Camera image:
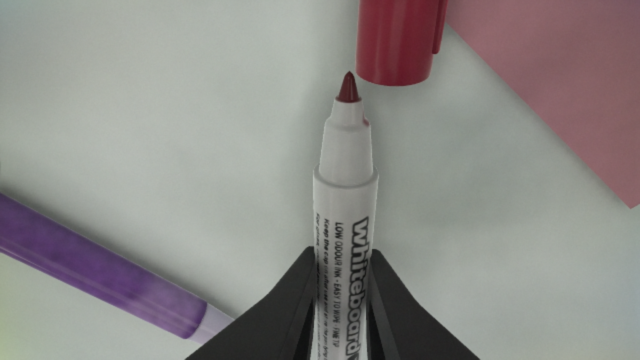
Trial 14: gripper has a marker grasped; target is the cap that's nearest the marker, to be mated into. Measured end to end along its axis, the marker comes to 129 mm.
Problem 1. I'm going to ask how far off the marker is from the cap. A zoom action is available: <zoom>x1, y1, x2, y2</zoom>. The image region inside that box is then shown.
<zoom>220, 0, 470, 250</zoom>
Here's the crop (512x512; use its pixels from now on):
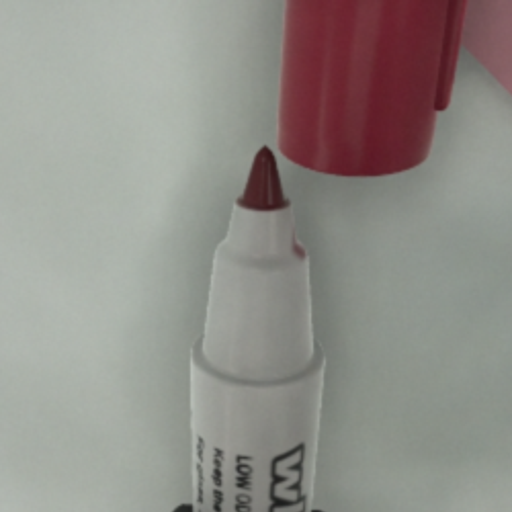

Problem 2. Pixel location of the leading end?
(265, 144)

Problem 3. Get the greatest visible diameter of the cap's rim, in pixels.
137

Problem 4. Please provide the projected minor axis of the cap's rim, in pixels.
52

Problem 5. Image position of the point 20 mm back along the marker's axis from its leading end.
(258, 313)

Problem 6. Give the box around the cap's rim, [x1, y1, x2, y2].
[284, 121, 421, 174]

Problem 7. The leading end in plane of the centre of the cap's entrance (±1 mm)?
yes

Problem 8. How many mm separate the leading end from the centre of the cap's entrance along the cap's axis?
1 mm

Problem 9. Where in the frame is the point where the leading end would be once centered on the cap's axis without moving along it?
(352, 151)

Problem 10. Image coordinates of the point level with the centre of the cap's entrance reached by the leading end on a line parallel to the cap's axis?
(265, 138)

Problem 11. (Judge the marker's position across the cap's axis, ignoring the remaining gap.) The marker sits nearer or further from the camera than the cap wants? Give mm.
Further, 1 mm.

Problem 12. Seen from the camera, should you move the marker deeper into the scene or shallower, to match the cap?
Shallower

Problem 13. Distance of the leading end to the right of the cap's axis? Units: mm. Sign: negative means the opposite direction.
-9

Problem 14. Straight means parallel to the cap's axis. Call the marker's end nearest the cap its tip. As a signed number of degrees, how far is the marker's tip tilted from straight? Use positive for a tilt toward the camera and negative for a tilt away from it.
-6°
